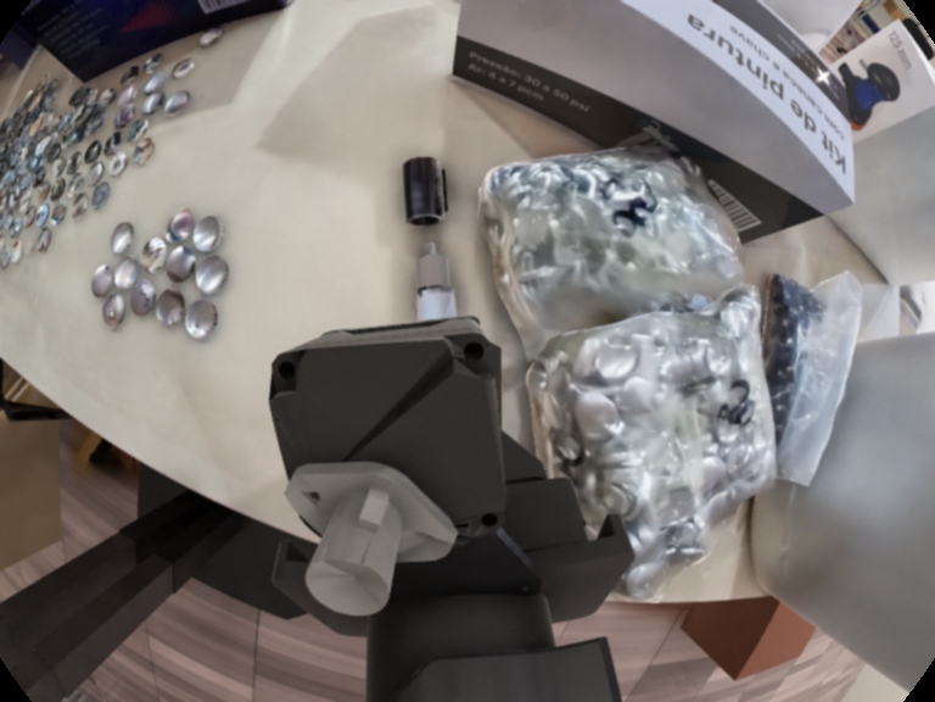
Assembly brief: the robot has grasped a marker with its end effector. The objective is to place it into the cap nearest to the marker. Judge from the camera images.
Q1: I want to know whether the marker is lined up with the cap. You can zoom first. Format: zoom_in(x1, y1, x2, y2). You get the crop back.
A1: zoom_in(360, 160, 490, 290)
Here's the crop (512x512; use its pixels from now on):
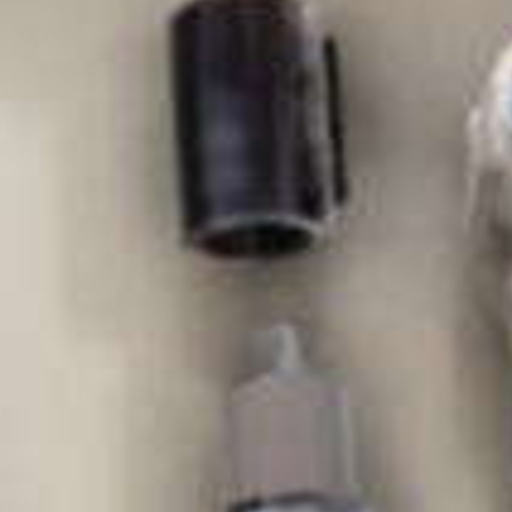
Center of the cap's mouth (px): (256, 240)
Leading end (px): (275, 323)
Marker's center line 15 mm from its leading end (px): (285, 438)
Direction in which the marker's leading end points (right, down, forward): [-0.10, -1.00, 0.01]
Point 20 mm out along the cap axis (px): (266, 392)
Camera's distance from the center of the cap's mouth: 19.4 cm
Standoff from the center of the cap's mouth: 10.6 mm
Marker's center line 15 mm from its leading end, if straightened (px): (283, 439)
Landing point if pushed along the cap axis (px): (271, 244)
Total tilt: 1°
